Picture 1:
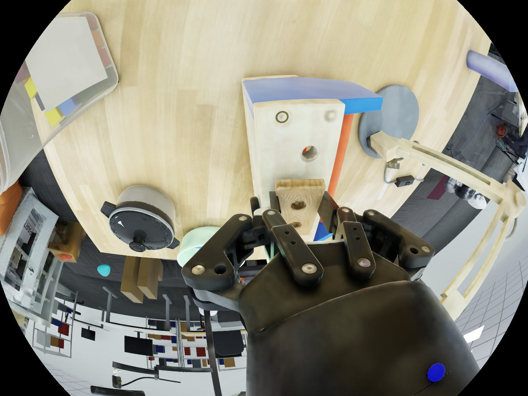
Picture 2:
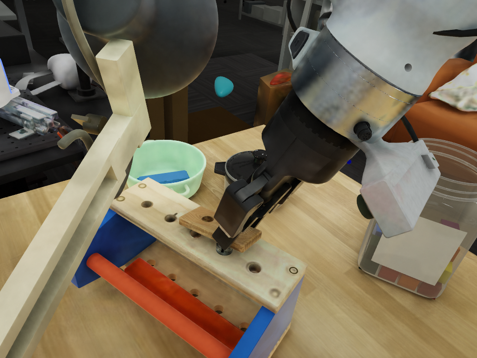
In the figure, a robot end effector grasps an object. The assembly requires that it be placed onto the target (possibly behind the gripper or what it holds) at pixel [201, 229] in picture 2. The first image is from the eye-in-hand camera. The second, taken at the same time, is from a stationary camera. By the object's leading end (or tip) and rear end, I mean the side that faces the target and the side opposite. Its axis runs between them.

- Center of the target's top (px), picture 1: x=294, y=215
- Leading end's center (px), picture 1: x=295, y=208
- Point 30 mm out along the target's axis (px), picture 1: x=302, y=237
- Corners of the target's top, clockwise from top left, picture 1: x=254, y=107, x=346, y=103, x=308, y=256, x=267, y=265
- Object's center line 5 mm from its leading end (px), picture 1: x=296, y=213
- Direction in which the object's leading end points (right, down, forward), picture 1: [-0.01, -0.80, 0.60]
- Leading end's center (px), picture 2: x=219, y=230
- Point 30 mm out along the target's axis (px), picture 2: x=202, y=210
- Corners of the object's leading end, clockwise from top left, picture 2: x=178, y=224, x=200, y=211, x=261, y=237, x=242, y=253
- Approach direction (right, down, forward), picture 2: [-0.09, 0.82, 0.57]
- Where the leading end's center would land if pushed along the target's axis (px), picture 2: x=218, y=237
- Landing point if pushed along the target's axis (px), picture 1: x=292, y=201
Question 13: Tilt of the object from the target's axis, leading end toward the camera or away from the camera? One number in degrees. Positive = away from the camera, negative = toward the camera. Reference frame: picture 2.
-12.2
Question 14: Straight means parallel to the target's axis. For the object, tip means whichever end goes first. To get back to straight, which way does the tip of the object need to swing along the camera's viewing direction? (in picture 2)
Away from the camera
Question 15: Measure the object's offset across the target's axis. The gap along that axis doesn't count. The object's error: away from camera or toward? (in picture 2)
Toward the camera.
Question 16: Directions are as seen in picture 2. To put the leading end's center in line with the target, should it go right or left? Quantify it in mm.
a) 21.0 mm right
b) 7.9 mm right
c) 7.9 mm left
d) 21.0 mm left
d
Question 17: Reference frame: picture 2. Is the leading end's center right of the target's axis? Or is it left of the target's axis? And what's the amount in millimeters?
Right, 21.0 mm
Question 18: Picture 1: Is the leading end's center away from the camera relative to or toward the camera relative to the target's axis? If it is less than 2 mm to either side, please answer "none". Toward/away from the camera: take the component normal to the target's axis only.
Toward
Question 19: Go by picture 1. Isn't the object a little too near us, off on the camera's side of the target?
Yes
